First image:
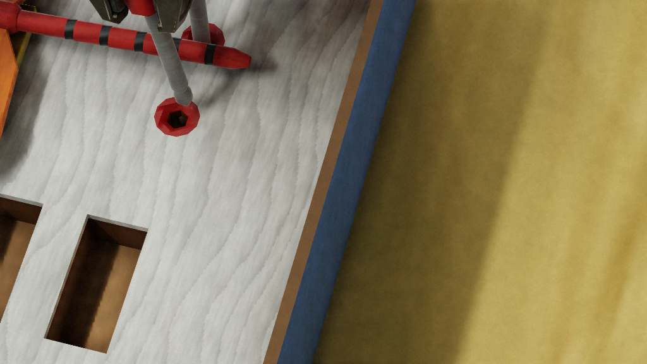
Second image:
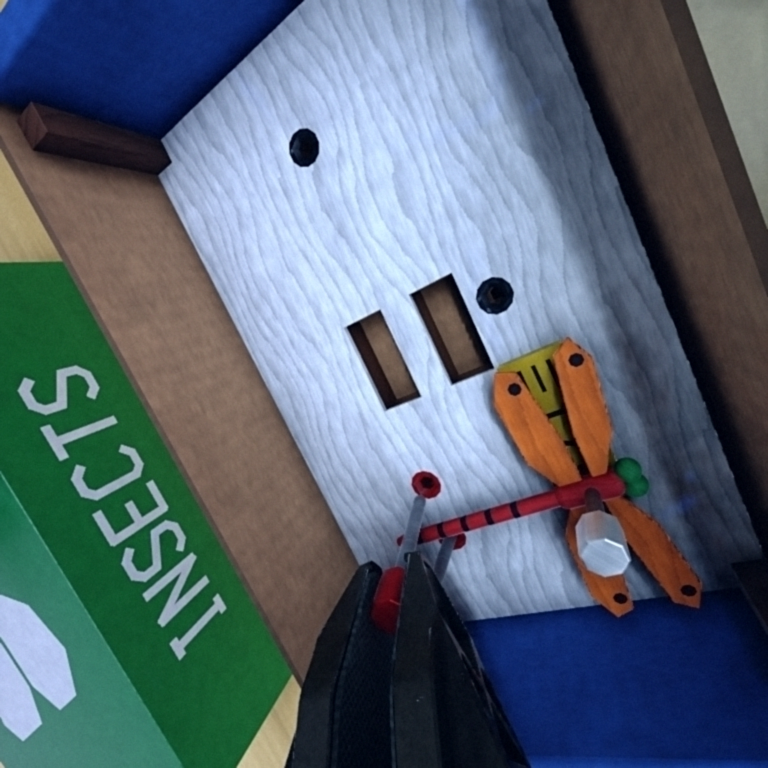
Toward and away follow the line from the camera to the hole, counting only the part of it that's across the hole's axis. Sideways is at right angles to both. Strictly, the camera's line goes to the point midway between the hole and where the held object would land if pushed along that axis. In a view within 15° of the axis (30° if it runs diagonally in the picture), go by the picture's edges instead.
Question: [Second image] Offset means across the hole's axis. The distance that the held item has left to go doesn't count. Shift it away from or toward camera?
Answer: Toward
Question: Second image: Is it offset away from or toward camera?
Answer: Away
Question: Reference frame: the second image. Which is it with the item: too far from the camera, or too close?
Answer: Too far from the camera, 2.7 mm.
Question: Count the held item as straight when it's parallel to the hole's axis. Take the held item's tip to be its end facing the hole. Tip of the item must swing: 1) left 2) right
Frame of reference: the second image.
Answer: 2
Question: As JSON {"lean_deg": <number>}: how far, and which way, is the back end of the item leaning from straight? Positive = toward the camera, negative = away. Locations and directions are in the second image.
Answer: {"lean_deg": 5}
